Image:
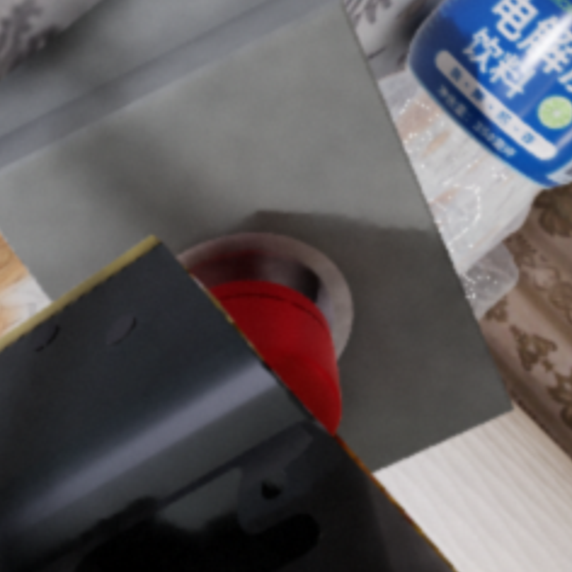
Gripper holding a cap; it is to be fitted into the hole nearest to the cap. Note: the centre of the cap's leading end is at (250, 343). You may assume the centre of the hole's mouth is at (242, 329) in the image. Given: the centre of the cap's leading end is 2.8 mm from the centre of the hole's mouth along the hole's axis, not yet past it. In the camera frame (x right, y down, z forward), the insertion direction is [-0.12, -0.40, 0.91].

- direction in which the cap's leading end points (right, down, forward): [0.05, -0.44, 0.90]
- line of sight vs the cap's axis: 43 degrees
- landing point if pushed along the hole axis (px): (248, 333)
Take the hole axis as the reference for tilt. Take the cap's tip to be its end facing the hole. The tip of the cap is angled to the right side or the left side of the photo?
It is angled to the right side.
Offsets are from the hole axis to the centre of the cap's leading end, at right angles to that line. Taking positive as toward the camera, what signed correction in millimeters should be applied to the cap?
+1.4 mm
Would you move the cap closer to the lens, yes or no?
Yes
